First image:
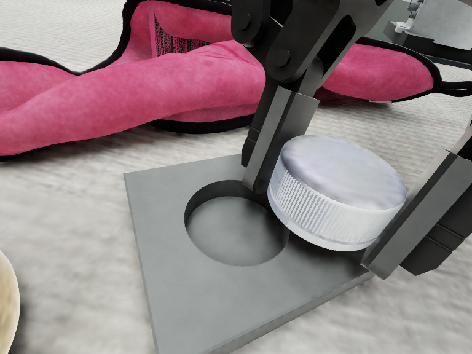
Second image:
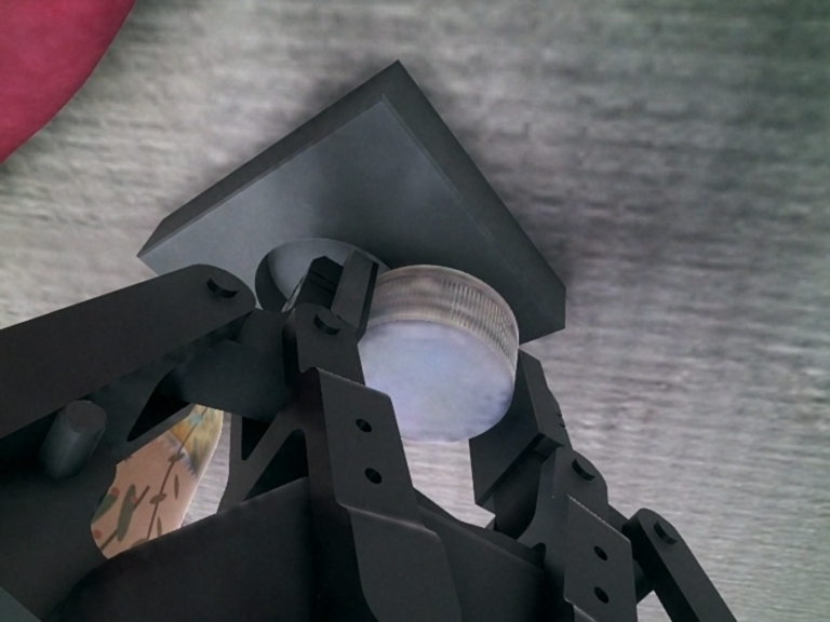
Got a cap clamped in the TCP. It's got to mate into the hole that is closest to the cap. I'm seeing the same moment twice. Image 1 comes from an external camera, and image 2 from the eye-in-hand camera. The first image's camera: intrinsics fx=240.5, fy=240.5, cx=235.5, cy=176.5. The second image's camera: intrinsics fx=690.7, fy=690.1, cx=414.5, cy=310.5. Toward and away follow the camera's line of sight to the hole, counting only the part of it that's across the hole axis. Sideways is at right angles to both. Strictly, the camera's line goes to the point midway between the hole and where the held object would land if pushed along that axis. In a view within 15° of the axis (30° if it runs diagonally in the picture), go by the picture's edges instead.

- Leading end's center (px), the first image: [321, 203]
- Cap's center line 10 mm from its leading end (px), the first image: [332, 182]

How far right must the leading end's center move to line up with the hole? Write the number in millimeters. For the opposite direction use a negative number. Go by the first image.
-26.5

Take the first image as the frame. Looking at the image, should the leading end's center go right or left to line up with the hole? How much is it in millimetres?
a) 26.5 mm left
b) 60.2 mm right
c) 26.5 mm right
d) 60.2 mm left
a
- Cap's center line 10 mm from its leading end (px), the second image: [426, 362]
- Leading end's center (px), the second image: [432, 332]
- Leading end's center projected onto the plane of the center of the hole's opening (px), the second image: [440, 298]

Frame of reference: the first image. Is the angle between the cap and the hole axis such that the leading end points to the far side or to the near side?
Near side

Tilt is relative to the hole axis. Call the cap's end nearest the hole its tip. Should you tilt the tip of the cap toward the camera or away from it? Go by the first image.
away
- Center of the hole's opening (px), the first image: [238, 216]
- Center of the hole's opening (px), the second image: [331, 301]
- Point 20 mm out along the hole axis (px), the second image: [310, 358]
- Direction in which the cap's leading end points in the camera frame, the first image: [-0.16, 0.77, 0.62]
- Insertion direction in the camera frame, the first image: [-0.14, 0.73, 0.66]
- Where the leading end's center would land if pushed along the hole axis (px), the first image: [309, 223]
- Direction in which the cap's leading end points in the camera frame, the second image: [0.15, -0.64, 0.75]

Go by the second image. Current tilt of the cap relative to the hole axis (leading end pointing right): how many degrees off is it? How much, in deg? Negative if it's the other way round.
0

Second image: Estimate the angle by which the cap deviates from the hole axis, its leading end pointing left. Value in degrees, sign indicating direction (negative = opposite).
0
